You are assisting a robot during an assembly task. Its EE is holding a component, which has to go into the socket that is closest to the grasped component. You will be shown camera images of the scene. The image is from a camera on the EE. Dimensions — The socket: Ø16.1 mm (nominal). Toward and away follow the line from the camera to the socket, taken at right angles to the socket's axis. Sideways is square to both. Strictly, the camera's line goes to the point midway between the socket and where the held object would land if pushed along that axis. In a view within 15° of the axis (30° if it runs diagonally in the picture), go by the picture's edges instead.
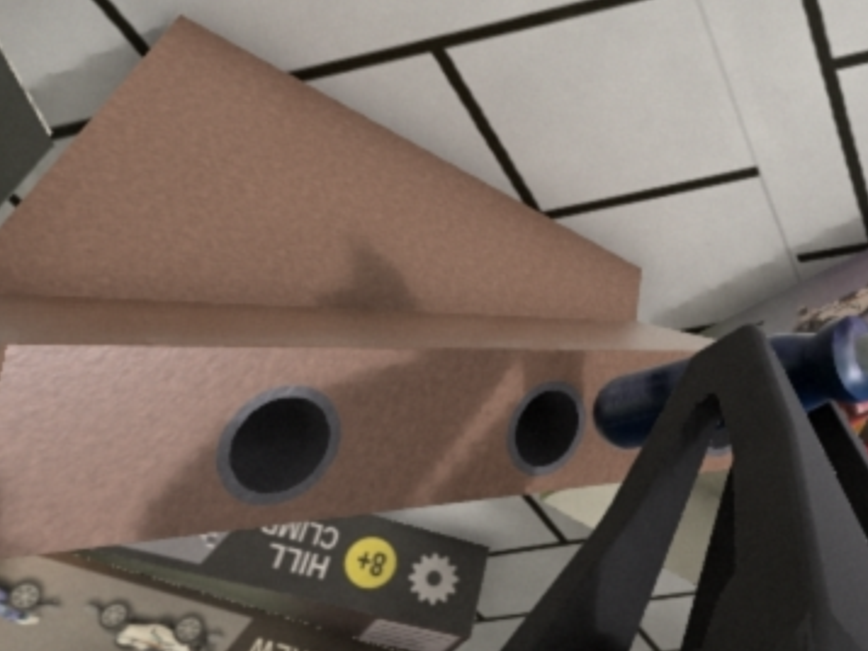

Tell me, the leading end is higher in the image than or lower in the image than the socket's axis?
Higher

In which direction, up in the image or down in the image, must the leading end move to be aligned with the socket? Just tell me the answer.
Down

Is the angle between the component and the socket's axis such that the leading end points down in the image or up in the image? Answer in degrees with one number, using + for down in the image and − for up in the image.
19

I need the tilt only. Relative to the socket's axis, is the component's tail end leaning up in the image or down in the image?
Up
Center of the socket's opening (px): (547, 428)
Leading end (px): (609, 416)
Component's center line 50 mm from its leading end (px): (794, 372)
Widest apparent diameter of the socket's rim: 81 px
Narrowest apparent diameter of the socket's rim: 58 px
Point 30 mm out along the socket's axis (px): (639, 464)
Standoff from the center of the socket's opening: 15.6 mm
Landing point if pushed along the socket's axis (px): (564, 400)
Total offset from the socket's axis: 6.6 mm
